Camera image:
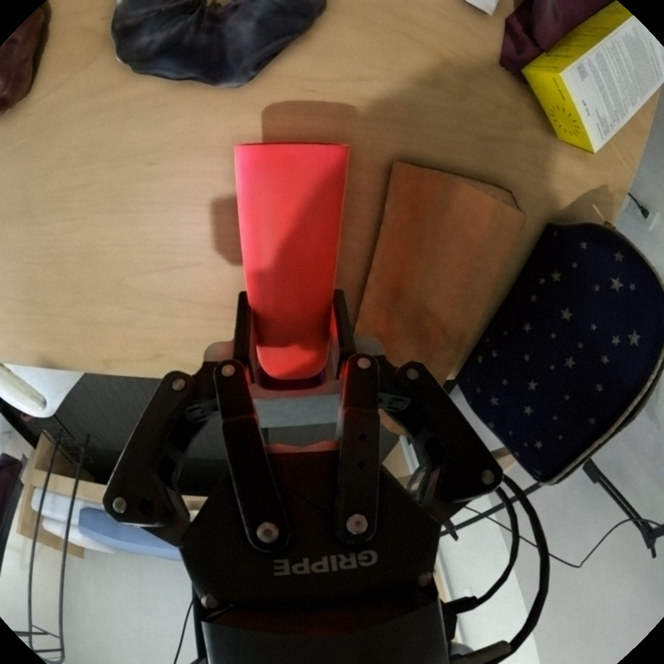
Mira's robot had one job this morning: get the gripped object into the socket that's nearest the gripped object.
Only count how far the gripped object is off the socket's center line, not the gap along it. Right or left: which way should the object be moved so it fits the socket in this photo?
left
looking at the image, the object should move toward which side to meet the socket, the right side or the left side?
the left side
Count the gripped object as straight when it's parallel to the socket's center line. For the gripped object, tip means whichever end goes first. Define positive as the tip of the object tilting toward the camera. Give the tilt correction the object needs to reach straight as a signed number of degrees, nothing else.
-4.3
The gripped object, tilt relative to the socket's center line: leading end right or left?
Right
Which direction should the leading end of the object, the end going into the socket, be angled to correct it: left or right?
left
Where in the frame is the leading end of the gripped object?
(294, 372)
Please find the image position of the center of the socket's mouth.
(291, 375)
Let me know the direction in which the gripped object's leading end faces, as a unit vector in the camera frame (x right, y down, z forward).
[-0.06, 0.79, 0.61]
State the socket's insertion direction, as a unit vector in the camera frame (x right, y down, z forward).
[-0.10, 0.74, 0.67]
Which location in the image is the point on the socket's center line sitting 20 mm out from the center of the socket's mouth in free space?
(291, 350)
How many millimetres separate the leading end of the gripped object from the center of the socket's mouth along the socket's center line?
2.4 mm
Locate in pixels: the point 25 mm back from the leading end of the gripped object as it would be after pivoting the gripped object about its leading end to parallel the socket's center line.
(295, 340)
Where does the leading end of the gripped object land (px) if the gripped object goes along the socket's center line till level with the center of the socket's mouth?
(294, 375)
